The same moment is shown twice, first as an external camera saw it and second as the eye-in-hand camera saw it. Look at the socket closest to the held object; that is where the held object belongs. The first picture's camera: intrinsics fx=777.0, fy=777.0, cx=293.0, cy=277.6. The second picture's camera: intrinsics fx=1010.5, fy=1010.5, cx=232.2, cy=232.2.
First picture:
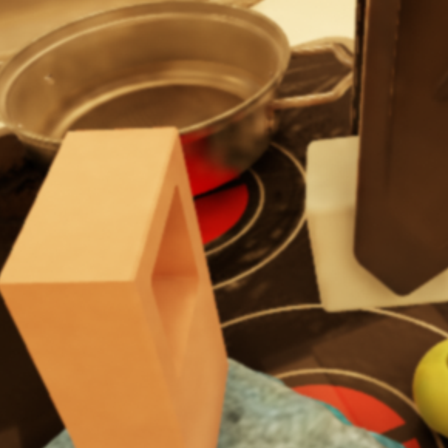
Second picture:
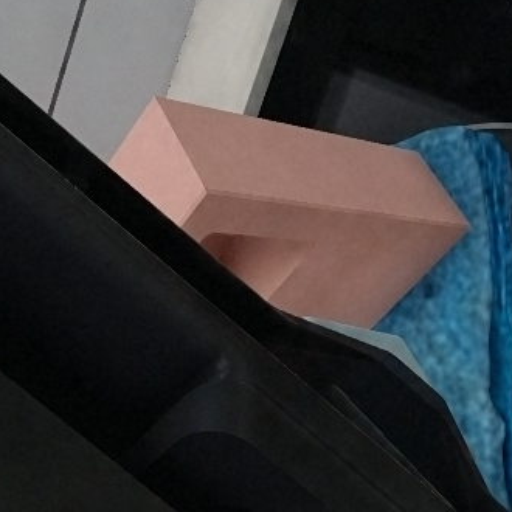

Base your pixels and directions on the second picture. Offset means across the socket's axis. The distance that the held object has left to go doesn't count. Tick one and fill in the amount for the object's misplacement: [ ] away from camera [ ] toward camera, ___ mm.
Toward camera, 9 mm
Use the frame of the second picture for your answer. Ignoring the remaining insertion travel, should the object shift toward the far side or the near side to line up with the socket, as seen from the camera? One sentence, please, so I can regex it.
It should shift toward the far side.
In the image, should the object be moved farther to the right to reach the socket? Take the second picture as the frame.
No
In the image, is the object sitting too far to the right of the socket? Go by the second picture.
Yes
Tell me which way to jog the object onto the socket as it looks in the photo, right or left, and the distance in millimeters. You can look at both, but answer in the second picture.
Left, 5 millimeters
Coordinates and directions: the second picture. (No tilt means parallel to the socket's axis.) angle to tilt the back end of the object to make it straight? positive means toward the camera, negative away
-5°
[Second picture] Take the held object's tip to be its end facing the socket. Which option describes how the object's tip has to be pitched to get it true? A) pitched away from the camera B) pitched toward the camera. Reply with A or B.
B
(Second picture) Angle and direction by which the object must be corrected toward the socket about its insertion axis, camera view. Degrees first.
6° counterclockwise
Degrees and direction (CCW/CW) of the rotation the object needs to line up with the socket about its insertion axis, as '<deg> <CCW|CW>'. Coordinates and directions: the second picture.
6 CCW
